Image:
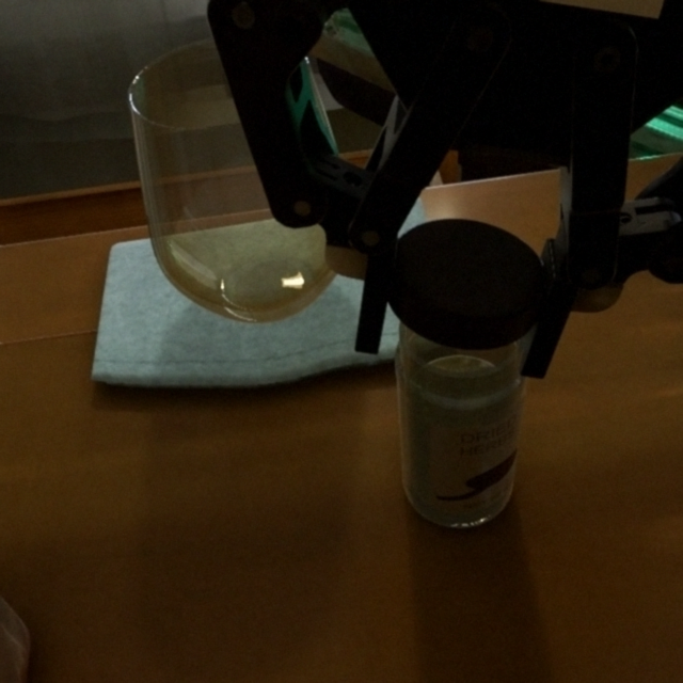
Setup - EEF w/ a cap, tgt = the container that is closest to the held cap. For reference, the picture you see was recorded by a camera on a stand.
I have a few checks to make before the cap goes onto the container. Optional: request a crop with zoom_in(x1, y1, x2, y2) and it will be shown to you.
zoom_in(330, 170, 600, 440)
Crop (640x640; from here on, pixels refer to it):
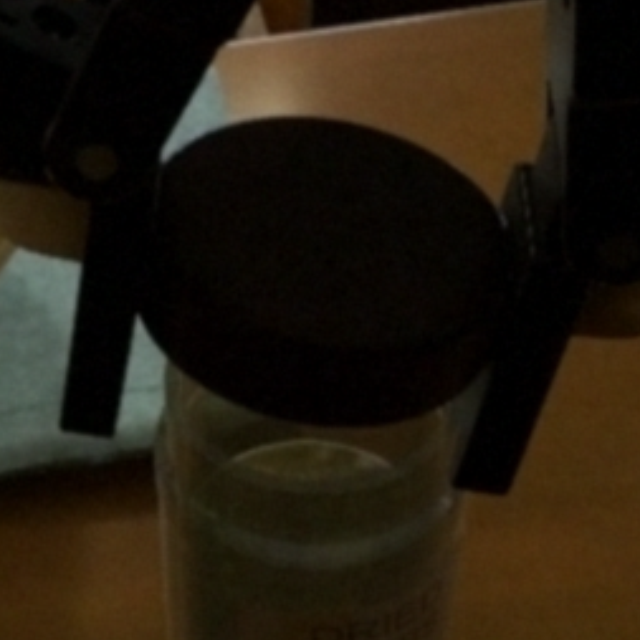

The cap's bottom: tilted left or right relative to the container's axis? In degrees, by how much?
left, 10°

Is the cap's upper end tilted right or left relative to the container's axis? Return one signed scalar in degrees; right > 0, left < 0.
10
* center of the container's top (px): (314, 377)
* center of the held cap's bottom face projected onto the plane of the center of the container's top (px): (308, 377)
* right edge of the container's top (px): (470, 381)
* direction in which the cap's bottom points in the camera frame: [-0.08, 0.70, 0.71]
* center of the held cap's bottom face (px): (310, 300)
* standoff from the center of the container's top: 0.0136 m

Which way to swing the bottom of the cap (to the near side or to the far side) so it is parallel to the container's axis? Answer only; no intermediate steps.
far side

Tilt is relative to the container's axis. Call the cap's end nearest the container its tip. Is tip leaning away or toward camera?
toward
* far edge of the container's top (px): (317, 272)

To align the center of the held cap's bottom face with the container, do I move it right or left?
right

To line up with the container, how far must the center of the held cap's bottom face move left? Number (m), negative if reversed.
-0.0008
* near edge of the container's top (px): (310, 494)
